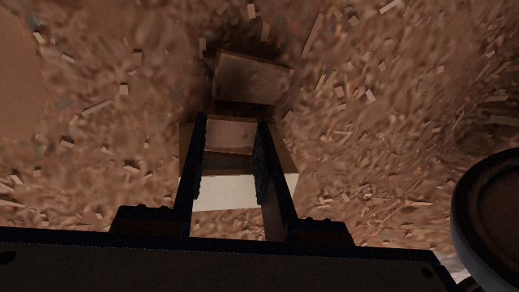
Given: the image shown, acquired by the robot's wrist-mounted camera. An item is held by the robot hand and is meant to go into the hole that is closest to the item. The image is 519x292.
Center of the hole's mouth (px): [225, 163]
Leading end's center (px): [227, 150]
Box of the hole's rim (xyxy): [197, 157, 254, 169]
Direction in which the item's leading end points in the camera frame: [-0.13, 0.89, 0.44]
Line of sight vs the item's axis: 62°
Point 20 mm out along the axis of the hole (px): [228, 139]
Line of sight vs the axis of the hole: 51°
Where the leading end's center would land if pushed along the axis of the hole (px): [226, 161]
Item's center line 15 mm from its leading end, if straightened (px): [229, 132]
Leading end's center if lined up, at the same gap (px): [227, 152]
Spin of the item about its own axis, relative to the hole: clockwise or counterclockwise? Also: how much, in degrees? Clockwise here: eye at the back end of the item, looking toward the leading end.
8° clockwise
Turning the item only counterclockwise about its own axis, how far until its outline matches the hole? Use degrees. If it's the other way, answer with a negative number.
8
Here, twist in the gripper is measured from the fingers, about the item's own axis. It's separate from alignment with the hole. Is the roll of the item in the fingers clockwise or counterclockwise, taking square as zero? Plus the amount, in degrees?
2° clockwise
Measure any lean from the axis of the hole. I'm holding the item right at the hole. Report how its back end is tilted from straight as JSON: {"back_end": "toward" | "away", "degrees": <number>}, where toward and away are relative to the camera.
{"back_end": "away", "degrees": 9}
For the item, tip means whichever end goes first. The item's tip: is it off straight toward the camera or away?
Toward, by 9°.
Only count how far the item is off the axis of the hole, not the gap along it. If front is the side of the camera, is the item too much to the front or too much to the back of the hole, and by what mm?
Too much to the back, 2 mm.
